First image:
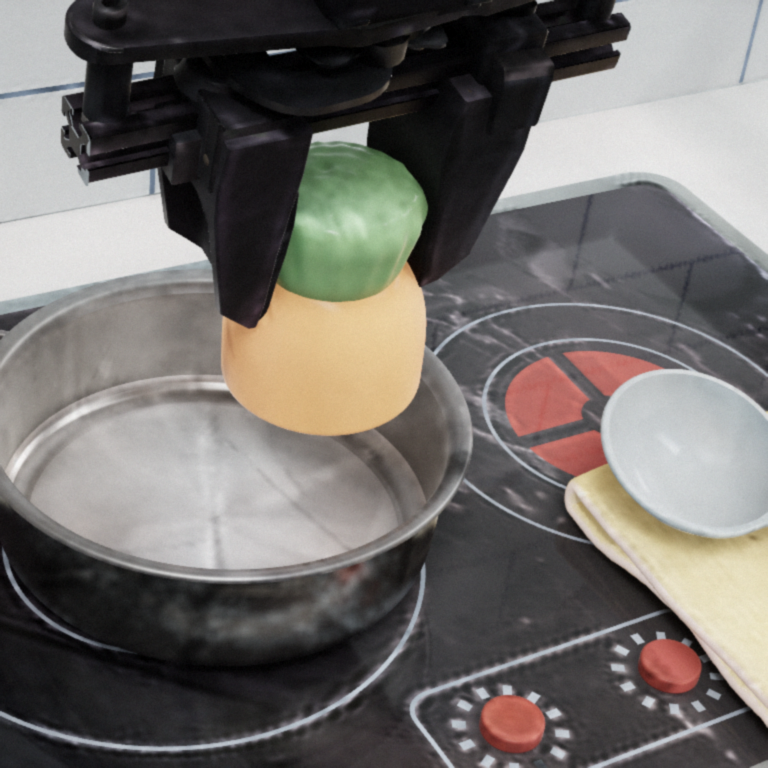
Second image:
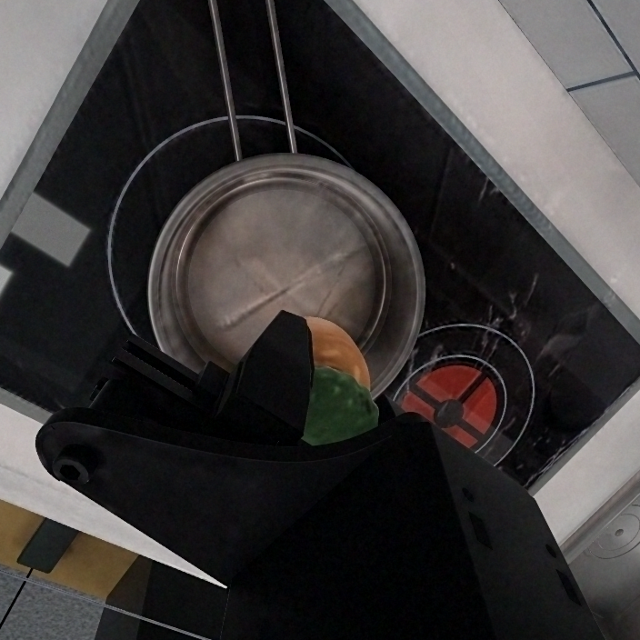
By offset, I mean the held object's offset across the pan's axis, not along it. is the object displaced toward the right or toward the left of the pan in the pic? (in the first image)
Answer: toward the right
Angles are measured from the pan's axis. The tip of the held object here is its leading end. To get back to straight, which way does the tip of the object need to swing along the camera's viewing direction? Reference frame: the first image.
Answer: Toward the camera
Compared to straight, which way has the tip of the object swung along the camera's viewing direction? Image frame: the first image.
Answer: Away from the camera
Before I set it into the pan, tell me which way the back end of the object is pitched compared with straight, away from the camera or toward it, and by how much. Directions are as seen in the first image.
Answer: Toward the camera by 2°
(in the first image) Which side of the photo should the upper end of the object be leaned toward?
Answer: The right.
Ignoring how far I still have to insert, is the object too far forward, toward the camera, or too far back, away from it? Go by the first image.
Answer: It's too far forward.
